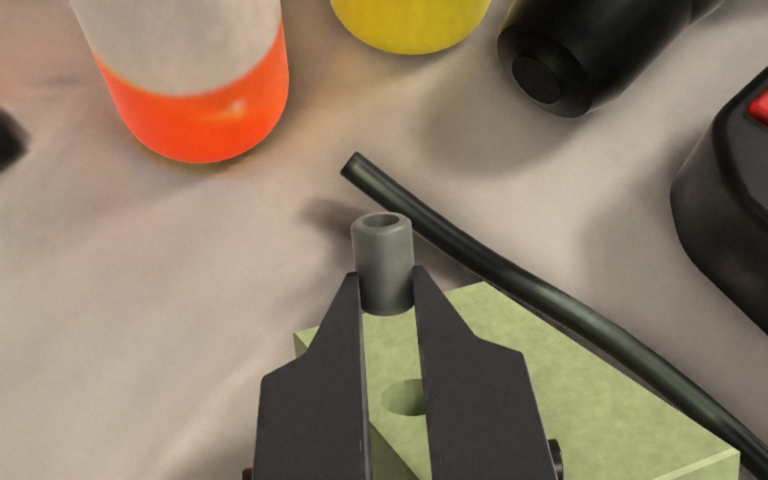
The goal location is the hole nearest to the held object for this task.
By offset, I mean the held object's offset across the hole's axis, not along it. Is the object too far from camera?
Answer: No

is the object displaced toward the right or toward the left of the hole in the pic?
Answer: toward the left

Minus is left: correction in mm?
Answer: 3.3 mm
